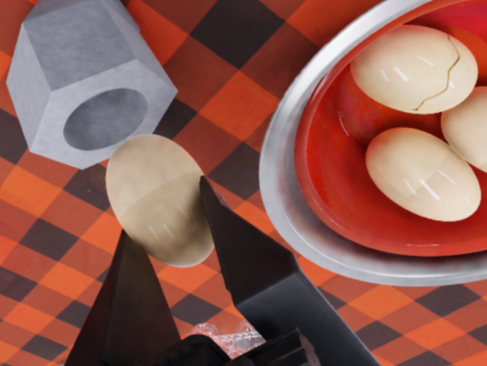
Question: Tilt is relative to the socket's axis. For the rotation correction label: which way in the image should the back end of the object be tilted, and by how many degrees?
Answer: Left, 5°
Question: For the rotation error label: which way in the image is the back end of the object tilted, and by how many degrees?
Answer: Right, 5°
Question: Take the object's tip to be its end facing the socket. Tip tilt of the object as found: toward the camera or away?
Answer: As found, the tip is tilted 14° toward the camera.
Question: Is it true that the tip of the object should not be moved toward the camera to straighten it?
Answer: Yes
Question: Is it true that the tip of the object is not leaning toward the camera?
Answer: No
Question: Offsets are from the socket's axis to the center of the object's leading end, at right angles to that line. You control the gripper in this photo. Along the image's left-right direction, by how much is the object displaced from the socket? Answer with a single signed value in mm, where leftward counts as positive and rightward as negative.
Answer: -4 mm
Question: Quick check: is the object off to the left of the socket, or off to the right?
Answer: It's off to the right.
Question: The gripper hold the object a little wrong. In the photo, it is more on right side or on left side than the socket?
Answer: Right side
